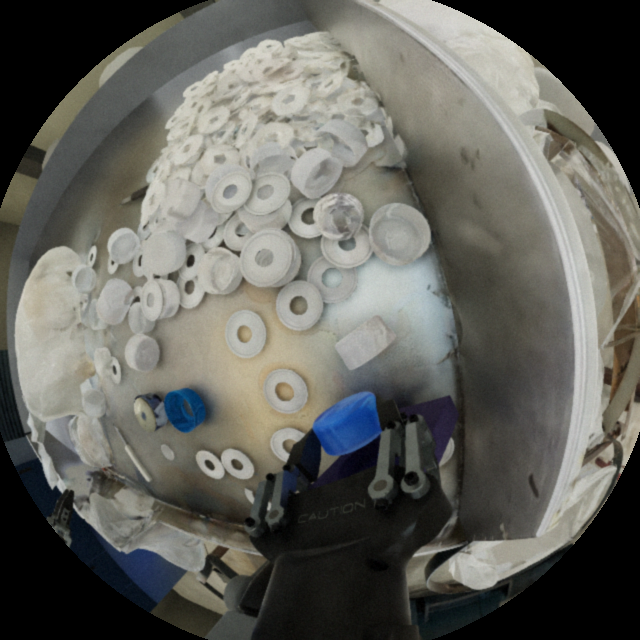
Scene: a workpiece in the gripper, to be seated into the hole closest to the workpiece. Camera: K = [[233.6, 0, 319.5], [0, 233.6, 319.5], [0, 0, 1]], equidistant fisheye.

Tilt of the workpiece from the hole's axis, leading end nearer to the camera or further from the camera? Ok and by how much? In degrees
Nearer, 0.4°
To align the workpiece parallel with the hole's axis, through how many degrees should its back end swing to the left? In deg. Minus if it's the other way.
1.3
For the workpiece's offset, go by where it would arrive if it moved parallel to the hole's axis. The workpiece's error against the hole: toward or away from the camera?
Away
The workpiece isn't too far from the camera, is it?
Yes, it is.
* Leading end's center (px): (356, 433)
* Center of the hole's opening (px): (371, 460)
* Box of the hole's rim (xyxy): [337, 435, 408, 488]
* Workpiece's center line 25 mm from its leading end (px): (341, 408)
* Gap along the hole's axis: 19 mm
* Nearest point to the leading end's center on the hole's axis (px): (360, 442)
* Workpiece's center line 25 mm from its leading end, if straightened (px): (340, 409)
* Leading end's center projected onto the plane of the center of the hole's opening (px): (367, 450)
